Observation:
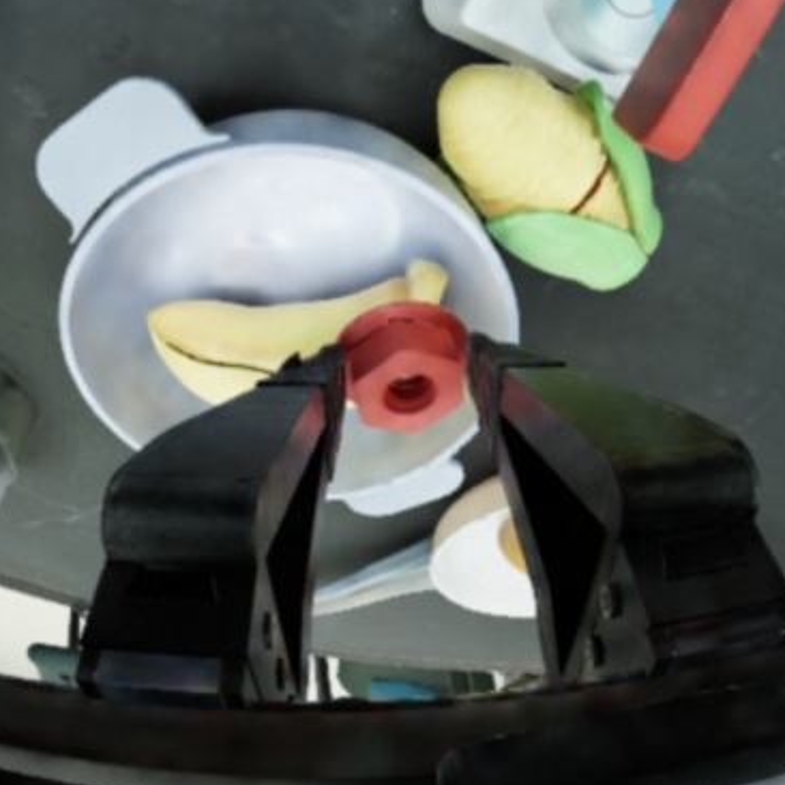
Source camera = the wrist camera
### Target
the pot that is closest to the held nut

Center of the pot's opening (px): (287, 363)
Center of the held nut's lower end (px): (400, 356)
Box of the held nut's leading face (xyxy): [328, 298, 470, 407]
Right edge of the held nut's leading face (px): (469, 350)
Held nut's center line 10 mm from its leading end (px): (407, 385)
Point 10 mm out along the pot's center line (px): (285, 391)
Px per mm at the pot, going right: 3.9
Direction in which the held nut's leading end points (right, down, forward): [-0.18, -0.59, 0.79]
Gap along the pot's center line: 6.7 mm
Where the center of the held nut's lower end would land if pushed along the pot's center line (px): (398, 338)
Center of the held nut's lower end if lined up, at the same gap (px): (285, 381)
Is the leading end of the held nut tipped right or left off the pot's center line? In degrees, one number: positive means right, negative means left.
-5.3
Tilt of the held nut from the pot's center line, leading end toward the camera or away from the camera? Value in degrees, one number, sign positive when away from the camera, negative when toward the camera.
0.5
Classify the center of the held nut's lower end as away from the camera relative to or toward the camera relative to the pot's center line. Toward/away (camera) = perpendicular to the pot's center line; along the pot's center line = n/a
Toward
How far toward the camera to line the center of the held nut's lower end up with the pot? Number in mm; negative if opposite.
-7.8
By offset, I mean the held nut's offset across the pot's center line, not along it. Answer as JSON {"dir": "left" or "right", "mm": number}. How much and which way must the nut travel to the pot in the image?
{"dir": "left", "mm": 27.8}
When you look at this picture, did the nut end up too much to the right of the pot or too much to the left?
right
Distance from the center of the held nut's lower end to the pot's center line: 28.9 mm
